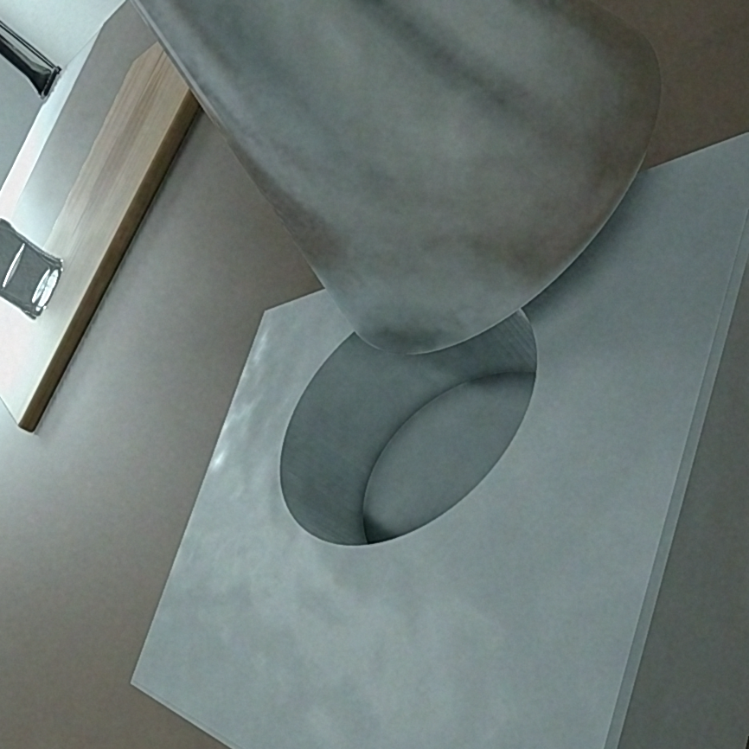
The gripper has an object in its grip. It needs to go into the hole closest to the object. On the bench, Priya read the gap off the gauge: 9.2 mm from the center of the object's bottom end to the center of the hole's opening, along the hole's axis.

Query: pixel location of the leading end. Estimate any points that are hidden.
[468, 203]
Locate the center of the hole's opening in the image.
[384, 414]
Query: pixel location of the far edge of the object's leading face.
[401, 156]
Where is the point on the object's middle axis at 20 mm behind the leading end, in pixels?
[373, 106]
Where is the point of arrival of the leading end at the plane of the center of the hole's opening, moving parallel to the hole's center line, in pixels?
[499, 246]
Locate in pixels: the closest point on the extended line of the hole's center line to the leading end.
[349, 385]
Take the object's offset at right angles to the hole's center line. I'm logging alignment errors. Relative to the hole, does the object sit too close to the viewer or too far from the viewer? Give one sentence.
It sits too far from the viewer.
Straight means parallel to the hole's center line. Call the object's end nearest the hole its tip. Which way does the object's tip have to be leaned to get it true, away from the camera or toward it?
Toward
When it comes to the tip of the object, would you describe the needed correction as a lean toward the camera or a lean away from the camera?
Toward
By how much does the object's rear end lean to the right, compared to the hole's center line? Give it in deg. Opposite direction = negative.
-6
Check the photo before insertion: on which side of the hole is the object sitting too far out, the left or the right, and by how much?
The right, 25.7 mm
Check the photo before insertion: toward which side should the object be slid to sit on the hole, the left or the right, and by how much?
The left, 25.7 mm
